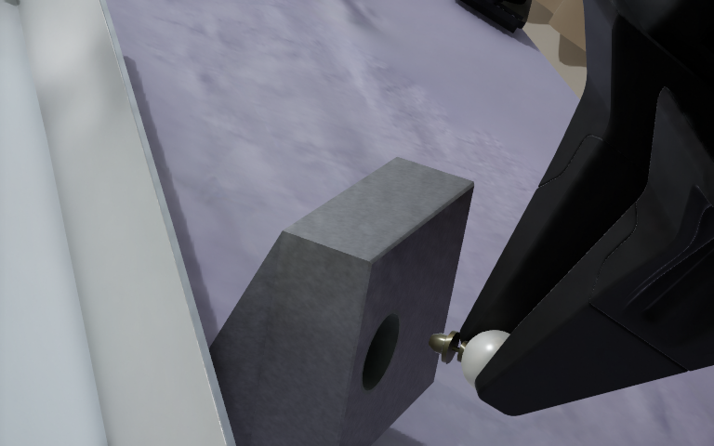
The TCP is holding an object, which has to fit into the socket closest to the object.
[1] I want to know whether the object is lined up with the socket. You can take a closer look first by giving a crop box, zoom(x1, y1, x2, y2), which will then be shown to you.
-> zoom(290, 160, 550, 420)
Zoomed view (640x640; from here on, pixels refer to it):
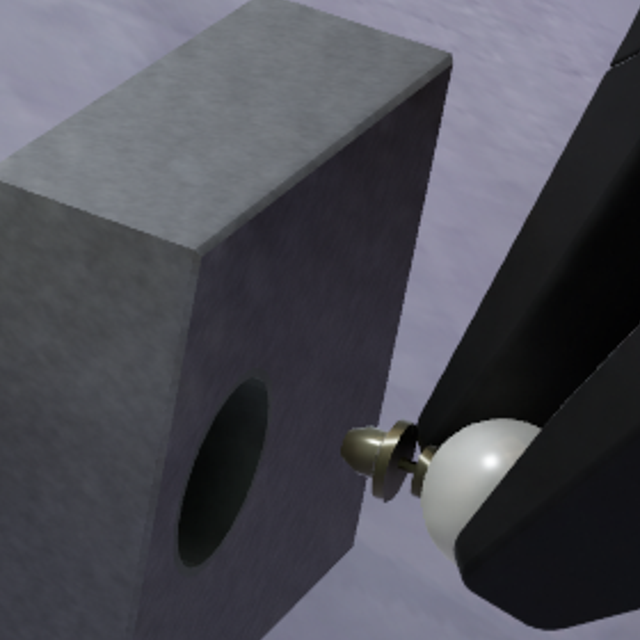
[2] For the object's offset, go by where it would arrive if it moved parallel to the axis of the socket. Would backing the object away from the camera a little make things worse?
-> No
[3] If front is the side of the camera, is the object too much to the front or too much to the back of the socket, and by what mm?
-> Too much to the front, 7.7 mm.
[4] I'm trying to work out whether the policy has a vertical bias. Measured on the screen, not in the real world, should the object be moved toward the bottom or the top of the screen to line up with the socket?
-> Bottom
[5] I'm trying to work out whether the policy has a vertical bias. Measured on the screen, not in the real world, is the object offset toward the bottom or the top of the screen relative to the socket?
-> Top
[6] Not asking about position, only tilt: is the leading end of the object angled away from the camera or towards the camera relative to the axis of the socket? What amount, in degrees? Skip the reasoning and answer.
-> 1 degree away
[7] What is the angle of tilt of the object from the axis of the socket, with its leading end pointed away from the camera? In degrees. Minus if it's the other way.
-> 1
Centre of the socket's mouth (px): (223, 472)
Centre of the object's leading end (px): (344, 442)
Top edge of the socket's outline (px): (259, 377)
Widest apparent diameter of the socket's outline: 202 px
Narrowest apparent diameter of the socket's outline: 60 px
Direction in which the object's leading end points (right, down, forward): [-0.89, -0.30, 0.35]
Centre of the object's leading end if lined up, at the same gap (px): (343, 517)
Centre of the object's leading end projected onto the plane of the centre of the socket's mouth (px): (221, 396)
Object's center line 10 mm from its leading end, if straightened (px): (457, 484)
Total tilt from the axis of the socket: 1 degree
